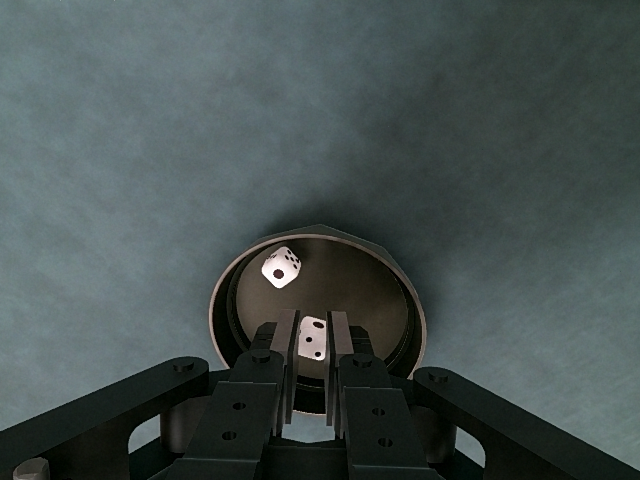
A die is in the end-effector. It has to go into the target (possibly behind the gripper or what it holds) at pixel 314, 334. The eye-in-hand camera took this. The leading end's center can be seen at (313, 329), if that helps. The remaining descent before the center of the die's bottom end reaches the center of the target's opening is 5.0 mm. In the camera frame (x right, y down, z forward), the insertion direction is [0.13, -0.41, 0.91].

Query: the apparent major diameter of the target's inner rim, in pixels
212
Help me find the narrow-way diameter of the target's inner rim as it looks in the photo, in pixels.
173
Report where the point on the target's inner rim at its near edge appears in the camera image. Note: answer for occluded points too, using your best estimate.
(336, 240)
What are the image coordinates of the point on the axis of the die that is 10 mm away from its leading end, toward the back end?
(313, 345)
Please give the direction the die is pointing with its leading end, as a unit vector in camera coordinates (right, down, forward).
[0.00, -0.35, 0.94]
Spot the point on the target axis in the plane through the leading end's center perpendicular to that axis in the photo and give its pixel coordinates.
(312, 342)
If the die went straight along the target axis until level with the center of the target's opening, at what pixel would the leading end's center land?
(315, 321)
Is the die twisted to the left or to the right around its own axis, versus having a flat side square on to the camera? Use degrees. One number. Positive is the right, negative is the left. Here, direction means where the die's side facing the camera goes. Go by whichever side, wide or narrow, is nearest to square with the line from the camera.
16
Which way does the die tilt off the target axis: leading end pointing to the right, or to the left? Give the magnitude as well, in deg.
6° left
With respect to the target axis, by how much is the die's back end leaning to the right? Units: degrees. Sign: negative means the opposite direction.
6
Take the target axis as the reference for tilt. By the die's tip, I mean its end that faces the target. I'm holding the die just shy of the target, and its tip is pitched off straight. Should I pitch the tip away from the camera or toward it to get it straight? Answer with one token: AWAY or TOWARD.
TOWARD
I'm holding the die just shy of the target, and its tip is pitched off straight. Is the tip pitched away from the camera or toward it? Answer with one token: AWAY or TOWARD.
AWAY
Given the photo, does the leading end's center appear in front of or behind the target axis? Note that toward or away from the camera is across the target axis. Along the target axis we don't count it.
In front
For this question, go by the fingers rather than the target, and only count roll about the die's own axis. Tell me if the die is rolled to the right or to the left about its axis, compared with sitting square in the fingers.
Right
